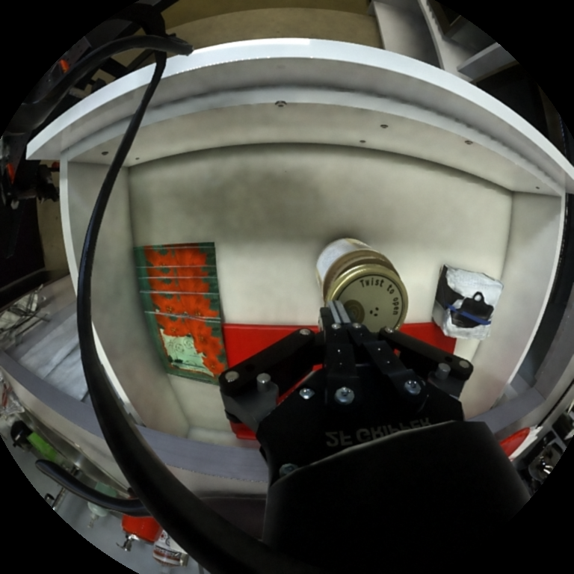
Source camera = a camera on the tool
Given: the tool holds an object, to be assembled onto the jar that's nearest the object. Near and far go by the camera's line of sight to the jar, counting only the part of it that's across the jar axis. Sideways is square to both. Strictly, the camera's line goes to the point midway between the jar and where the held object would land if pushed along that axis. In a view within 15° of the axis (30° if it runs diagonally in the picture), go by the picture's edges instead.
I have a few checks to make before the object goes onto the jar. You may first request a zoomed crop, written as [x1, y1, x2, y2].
[270, 200, 430, 360]
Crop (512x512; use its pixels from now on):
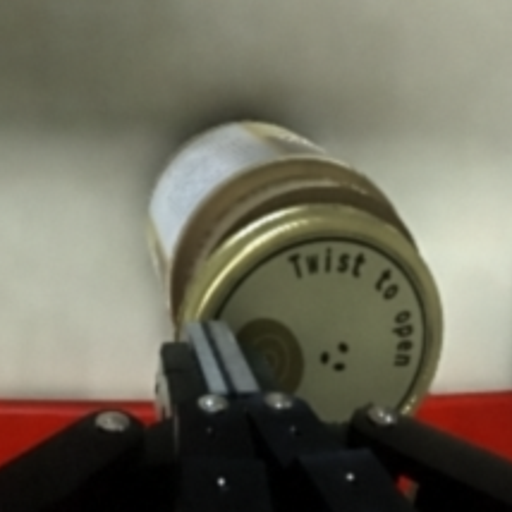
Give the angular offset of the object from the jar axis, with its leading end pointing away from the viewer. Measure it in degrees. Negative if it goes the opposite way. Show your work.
Leading end at (310, 342)
10 mm back along its center line: (323, 357)
If it were straight, that would be at (322, 360)
The difference has a component of 2.2 px toward the viewer
At about 3.32 px/mm, that's 2.2 / 3.32 = 0.7 mm
Its back end leans asin(0.7 / 10) = 4° that way, so its leading end points away from the viewer
=> 4
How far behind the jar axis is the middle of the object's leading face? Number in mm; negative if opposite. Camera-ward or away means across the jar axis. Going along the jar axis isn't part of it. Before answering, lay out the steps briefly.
Leading end at (310, 342), jar at (313, 308)
Gap along the axis ≈ 6.0 mm
Pushed straight on, it lands at (303, 332)
Its miss has a component of 13.4 px away from the viewer
Scale that way ≈ 3.22 px/mm
Offset = 13.4 / 3.22 = 4.2 mm
=> 4.2
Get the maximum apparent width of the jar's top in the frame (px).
248 px
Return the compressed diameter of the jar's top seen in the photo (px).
215 px
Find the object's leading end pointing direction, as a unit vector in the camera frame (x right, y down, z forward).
[0.01, -0.27, 0.96]
